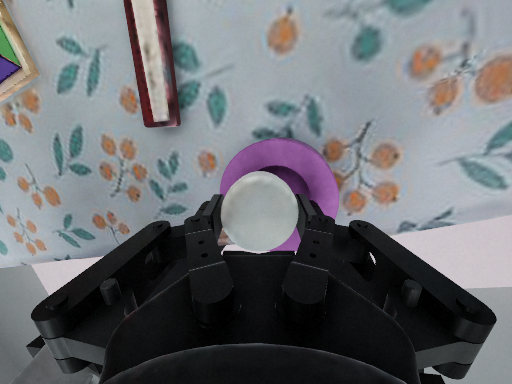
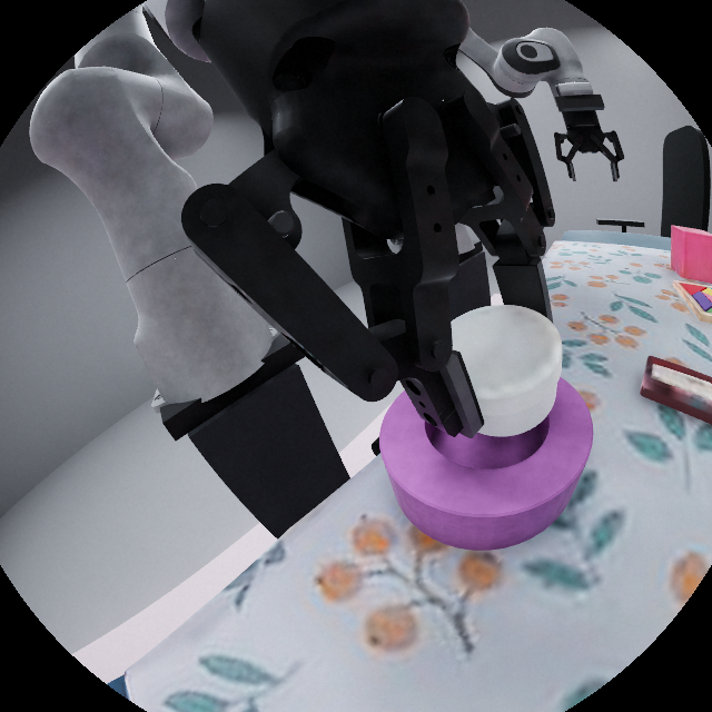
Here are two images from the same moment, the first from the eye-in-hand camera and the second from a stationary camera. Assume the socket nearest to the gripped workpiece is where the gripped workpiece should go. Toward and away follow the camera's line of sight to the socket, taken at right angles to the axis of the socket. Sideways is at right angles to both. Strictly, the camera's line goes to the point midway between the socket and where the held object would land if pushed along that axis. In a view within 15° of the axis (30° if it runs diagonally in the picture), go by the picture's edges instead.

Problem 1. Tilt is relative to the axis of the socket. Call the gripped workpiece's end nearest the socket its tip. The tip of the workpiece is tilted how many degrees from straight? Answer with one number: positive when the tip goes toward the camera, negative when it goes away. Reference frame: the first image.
-6°
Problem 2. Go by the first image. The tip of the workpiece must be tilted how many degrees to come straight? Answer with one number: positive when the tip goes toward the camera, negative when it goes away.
+6°
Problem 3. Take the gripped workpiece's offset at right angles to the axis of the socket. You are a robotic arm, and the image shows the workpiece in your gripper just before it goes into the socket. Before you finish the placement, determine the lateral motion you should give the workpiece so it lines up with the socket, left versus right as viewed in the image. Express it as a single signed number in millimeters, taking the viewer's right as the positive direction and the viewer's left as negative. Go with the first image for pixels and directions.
+11.0 mm
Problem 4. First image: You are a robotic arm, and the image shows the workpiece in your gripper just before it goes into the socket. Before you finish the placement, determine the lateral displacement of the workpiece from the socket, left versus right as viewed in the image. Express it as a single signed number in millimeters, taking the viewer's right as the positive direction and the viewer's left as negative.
-11.0 mm
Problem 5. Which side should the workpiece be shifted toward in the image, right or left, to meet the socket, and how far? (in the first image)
Right, 11.0 mm
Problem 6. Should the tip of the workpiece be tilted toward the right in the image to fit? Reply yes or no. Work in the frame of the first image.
yes
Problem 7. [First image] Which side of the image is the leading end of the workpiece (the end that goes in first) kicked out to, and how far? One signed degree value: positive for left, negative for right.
11°
